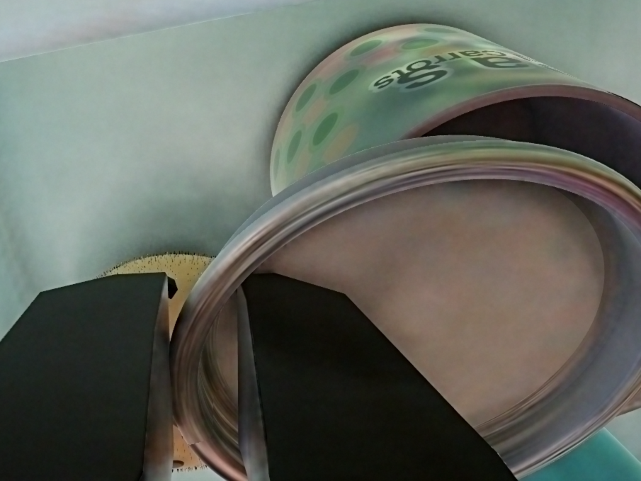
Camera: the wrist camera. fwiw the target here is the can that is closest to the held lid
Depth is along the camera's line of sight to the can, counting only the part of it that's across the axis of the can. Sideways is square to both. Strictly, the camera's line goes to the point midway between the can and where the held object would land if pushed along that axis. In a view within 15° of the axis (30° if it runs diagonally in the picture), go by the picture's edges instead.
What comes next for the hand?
Swing the held lid's rear end 6 degrees right and 10 degrees toward the camera, pivoting on its leading end. Move the held lid 14.8 mm right and 11.9 mm away from the camera. Then guide it straight in.

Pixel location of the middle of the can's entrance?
[512, 288]

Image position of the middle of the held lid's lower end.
[408, 321]

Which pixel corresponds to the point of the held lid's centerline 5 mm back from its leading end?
[419, 348]

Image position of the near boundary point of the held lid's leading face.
[290, 182]

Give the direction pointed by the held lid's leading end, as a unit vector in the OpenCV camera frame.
[-0.12, -0.58, 0.80]

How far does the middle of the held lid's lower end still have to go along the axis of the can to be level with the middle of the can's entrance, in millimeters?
8.8 mm

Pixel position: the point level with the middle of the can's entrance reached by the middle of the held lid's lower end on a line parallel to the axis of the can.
[391, 288]

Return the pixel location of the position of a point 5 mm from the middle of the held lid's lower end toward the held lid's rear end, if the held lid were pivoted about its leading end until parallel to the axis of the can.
[419, 342]
